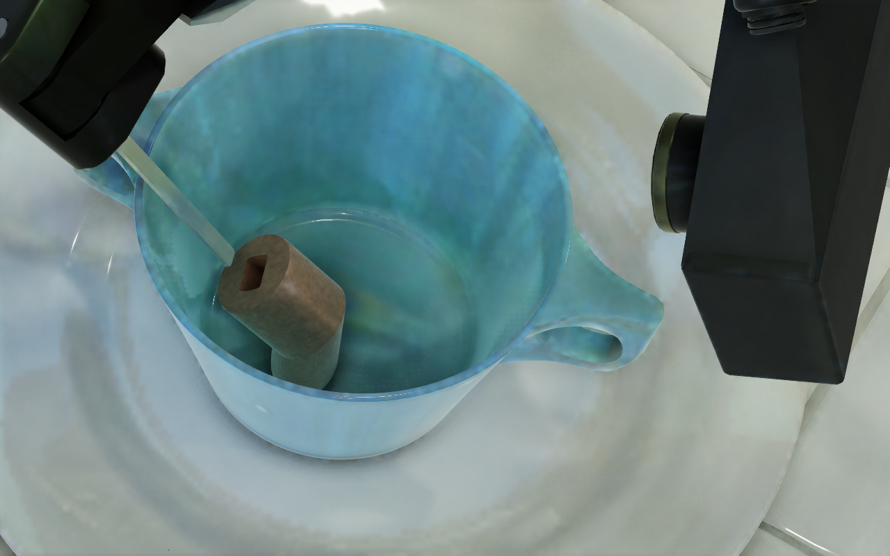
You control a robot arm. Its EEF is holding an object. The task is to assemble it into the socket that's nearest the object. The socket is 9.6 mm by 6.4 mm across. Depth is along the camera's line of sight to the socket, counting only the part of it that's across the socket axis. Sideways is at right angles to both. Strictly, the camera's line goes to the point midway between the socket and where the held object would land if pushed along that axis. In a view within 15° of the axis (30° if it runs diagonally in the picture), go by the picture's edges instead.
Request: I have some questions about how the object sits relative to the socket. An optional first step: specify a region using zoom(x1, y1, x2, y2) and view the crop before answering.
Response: zoom(170, 190, 320, 340)
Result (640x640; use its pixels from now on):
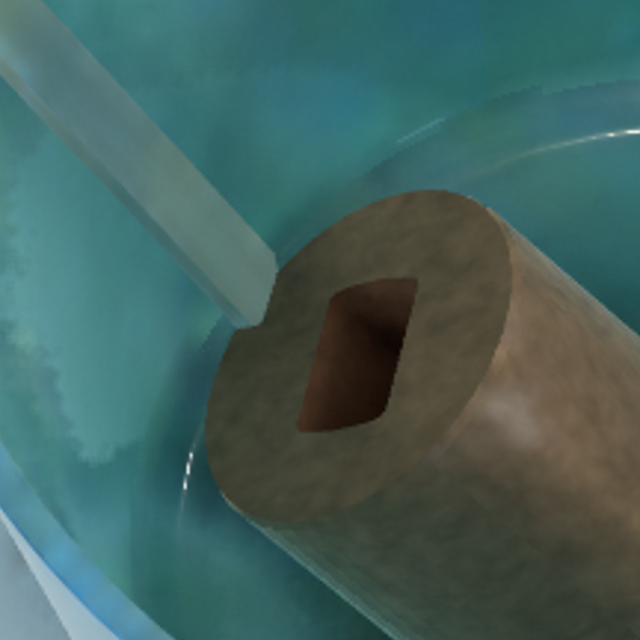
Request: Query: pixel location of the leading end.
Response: (260, 296)
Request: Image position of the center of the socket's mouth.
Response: (357, 354)
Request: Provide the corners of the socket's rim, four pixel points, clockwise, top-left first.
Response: (332, 290), (422, 269), (383, 419), (292, 439)
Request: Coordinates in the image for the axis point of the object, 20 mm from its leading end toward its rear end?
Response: (67, 93)
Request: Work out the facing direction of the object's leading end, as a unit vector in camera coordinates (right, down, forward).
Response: [0.44, 0.52, 0.73]
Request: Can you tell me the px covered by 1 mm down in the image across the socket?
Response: 18.6
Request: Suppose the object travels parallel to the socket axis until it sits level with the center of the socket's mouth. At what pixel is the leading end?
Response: (332, 355)
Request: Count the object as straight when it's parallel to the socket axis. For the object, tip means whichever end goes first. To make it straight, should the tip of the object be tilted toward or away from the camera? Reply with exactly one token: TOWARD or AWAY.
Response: TOWARD
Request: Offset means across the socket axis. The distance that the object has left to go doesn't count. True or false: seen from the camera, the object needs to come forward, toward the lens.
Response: True
